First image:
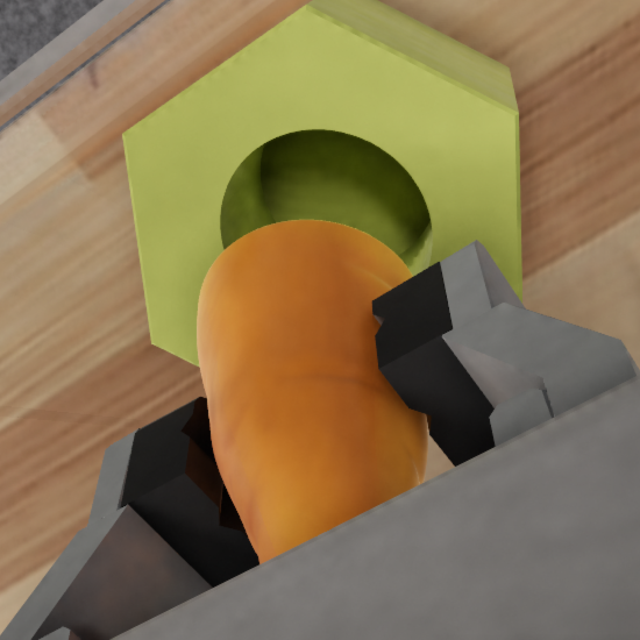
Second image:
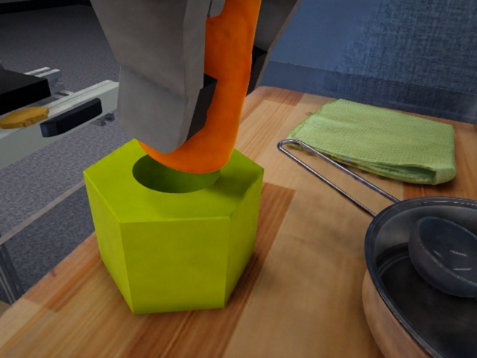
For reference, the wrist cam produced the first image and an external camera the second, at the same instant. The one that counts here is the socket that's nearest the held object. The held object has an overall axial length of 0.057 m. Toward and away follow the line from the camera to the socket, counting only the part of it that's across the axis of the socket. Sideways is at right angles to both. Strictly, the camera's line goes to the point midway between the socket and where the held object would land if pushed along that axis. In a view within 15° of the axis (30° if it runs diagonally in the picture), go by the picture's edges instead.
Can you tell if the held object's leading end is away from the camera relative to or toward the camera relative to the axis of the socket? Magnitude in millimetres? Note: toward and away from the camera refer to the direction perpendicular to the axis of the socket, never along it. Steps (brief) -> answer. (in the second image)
The second image: leading end at (184, 144), socket at (176, 168)
The first image: leading end at (310, 315), socket at (324, 235)
Let g be the gap along the axis, d the offset away from the second image's camera, and s the offset to the right in the second image
s ≈ 2.9 mm
In the second image it looks 8.3 mm out along the axis: 0.85 g + 0.53 d - 0.01 s = 8.3
In the first image it looks 11.0 mm out along the axis: 0.31 g - 0.95 d + 0.04 s = 11.0
Solving: g = 14.1 mm, d = -6.9 mm
Final answer: toward, 6.9 mm
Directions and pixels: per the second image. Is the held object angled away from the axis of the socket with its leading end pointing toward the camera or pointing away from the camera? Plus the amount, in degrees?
away, 8 deg
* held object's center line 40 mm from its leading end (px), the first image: (315, 515)
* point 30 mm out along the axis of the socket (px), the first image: (294, 304)
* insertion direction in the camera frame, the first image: [0.11, -0.34, 0.93]
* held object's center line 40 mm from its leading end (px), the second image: (215, 23)
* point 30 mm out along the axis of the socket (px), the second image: (174, 90)
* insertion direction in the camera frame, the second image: [-0.07, 0.83, 0.55]
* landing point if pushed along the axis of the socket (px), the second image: (185, 178)
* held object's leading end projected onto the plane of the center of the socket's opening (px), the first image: (322, 283)
